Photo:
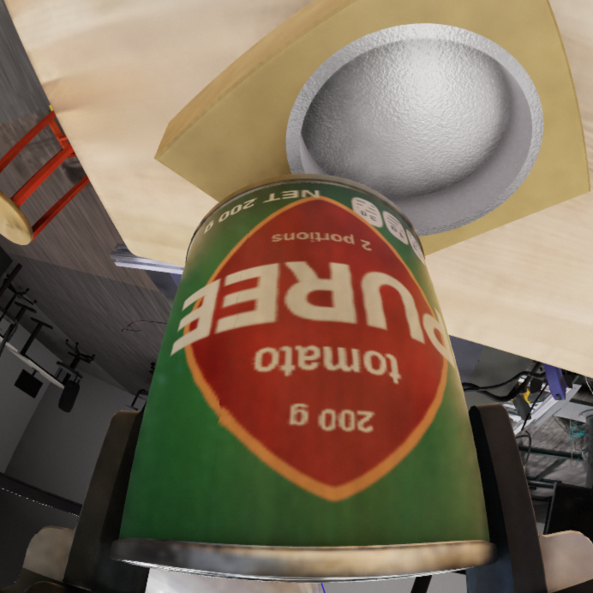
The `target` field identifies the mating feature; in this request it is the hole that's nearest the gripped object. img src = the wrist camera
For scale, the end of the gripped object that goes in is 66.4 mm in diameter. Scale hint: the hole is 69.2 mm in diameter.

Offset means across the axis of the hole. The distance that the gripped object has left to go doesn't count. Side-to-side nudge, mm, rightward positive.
38.7 mm
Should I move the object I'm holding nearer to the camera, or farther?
I should move it nearer.
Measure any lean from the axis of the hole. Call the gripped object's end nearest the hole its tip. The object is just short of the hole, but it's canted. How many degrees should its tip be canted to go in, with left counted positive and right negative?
-2°
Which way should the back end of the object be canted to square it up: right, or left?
It should be canted left.
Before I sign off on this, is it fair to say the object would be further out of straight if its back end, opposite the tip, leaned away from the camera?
No
